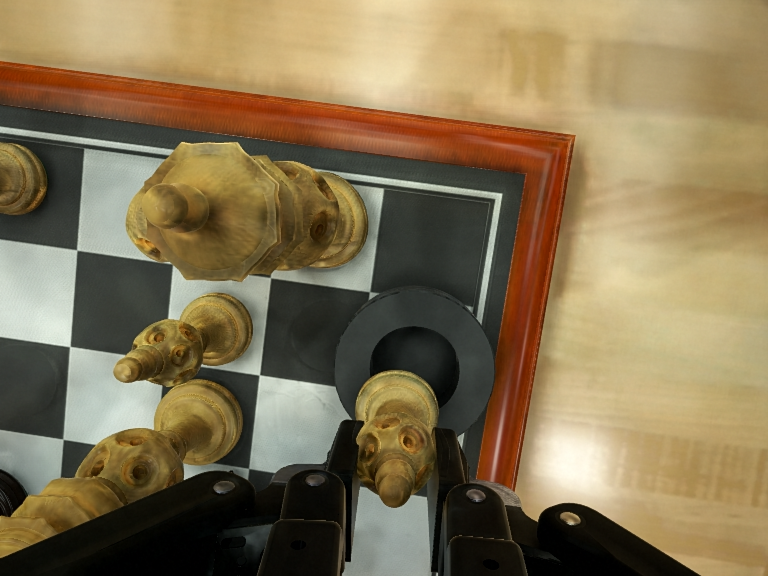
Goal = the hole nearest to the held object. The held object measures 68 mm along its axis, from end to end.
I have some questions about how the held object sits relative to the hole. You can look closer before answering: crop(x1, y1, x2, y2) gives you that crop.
crop(270, 270, 560, 560)
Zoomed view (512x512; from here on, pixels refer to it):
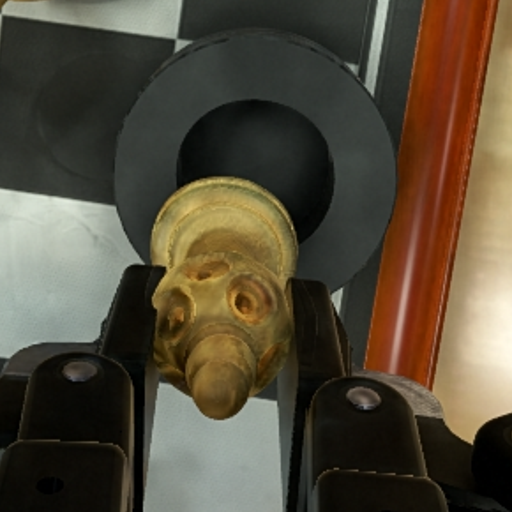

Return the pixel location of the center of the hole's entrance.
(253, 178)

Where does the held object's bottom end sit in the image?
(223, 246)

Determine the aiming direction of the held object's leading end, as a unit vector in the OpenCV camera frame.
[0.03, -0.05, 1.00]

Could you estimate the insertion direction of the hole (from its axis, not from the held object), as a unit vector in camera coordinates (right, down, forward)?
[0.05, -0.10, 0.99]

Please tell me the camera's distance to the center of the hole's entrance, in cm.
19.3 cm

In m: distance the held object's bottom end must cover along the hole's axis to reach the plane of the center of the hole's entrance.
Unclear when looking along the axis: probably 0.0050 to 0.0250 m. A side view would help.

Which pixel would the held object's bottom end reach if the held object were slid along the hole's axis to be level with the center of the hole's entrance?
(224, 233)

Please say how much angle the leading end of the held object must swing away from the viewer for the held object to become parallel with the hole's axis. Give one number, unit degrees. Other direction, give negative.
-3

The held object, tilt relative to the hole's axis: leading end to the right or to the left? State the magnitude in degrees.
Left, 1°

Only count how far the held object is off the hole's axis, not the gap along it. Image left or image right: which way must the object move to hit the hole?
Image right

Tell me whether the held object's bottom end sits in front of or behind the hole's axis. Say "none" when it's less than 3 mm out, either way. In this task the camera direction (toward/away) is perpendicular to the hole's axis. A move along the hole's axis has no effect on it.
Behind
